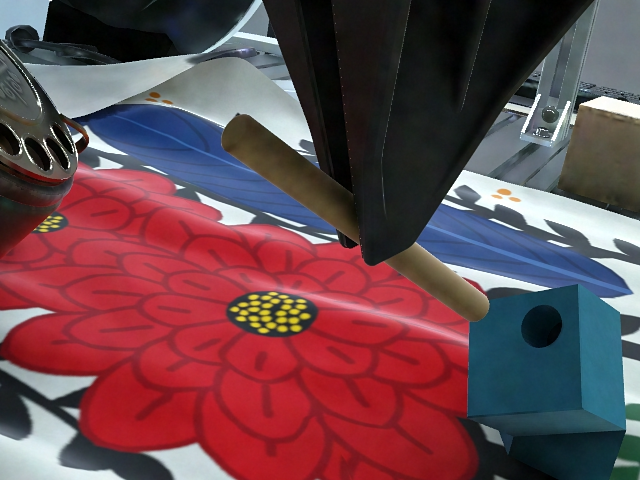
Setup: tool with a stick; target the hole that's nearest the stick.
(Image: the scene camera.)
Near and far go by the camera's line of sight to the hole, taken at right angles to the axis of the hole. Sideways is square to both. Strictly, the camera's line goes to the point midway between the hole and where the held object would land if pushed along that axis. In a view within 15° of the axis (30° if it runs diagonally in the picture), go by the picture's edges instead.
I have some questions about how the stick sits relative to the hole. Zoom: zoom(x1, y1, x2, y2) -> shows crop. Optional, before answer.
zoom(360, 190, 610, 440)
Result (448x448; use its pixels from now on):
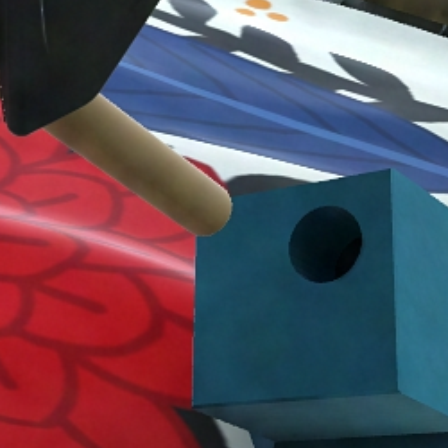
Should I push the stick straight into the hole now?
Not yet. Tilt the stick's back end 4° toward the bottom of the picture, pivoting on its leading end. Shift the stick 4.4 mm toward the top of the picture. Then push it straight in.
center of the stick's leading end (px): (209, 212)
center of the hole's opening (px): (324, 244)
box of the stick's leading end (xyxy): [184, 186, 233, 238]
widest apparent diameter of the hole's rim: 81 px
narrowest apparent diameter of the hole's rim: 70 px
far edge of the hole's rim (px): (294, 227)
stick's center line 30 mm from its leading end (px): (93, 127)
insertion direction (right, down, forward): [0.66, 0.36, 0.66]
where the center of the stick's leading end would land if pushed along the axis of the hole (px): (309, 268)
